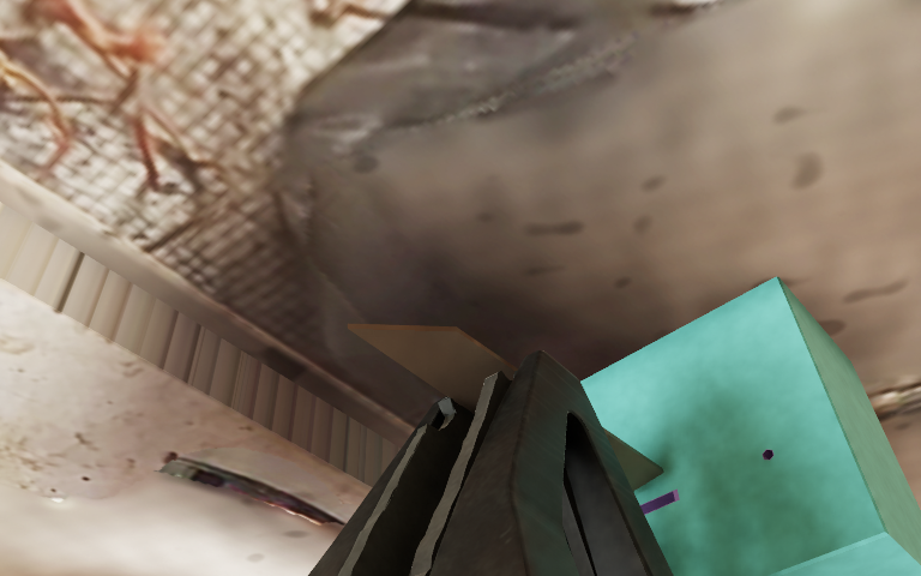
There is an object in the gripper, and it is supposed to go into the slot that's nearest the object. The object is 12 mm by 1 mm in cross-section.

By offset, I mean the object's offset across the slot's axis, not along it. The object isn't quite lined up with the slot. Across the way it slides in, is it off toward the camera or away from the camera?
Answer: away
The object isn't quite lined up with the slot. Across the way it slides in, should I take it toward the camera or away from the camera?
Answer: toward
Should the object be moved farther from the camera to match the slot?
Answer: No
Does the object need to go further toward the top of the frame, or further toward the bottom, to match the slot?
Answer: Further toward the bottom
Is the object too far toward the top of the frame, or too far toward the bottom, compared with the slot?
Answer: Too far toward the top
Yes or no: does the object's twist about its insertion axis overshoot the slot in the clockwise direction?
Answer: No
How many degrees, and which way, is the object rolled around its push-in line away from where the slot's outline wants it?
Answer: 7° counterclockwise.
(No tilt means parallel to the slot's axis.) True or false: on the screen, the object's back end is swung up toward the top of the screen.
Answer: False
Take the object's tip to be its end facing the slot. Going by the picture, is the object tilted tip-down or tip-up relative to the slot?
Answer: tip-up
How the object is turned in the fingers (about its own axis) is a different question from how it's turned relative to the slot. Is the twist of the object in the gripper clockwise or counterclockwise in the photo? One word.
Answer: counterclockwise
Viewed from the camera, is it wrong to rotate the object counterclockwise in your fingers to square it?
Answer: Yes
